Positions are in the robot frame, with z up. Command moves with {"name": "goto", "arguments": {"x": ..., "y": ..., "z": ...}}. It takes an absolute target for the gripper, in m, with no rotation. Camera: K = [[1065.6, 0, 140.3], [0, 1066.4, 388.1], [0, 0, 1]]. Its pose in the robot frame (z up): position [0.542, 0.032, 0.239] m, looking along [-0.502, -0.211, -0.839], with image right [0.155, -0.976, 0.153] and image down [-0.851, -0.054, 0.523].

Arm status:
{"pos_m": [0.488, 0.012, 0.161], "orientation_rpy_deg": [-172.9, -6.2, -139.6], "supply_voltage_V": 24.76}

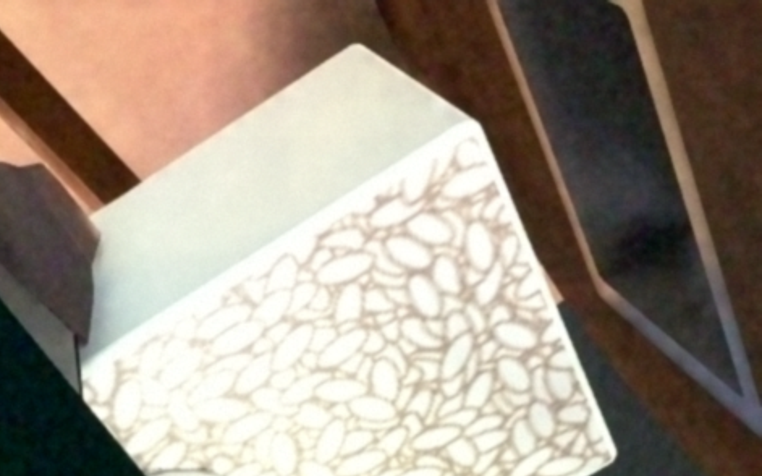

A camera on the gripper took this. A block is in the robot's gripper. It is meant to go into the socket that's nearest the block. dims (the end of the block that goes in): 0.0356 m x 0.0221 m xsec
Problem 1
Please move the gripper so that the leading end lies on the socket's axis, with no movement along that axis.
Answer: {"name": "goto", "arguments": {"x": 0.489, "y": 0.012, "z": 0.161}}
